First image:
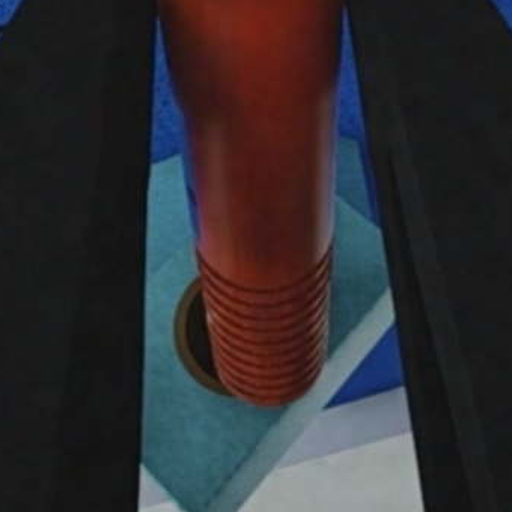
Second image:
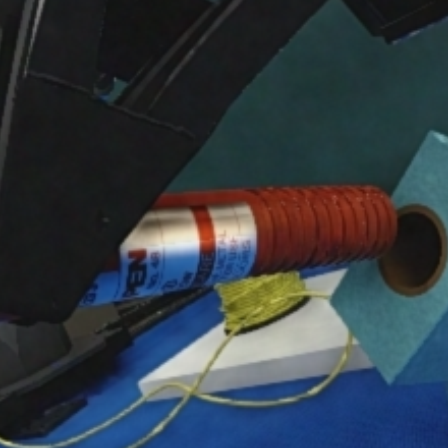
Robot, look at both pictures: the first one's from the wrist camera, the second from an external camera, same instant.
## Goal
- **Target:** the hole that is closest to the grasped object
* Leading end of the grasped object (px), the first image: [269, 351]
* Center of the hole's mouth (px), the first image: [240, 326]
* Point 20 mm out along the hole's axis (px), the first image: [233, 289]
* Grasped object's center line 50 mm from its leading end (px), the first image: [259, 156]
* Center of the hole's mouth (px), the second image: [410, 250]
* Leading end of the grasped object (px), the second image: [371, 222]
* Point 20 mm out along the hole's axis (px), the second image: [350, 239]
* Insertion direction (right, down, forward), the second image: [0.85, -0.01, 0.53]
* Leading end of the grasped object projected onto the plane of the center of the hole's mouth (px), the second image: [395, 227]
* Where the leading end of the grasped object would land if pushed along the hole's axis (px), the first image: [270, 364]

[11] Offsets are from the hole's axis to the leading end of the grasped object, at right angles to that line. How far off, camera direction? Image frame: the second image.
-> 6.1 mm too far from the camera.

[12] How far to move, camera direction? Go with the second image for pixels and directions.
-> 6.1 mm toward the camera.

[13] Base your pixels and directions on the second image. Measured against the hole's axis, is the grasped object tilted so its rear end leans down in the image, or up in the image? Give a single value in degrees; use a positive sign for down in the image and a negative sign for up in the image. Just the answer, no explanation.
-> 11

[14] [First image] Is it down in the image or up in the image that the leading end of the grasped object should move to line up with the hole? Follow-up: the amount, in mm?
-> Up, 6.0 mm

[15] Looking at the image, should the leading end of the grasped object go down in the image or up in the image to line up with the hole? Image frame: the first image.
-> Up
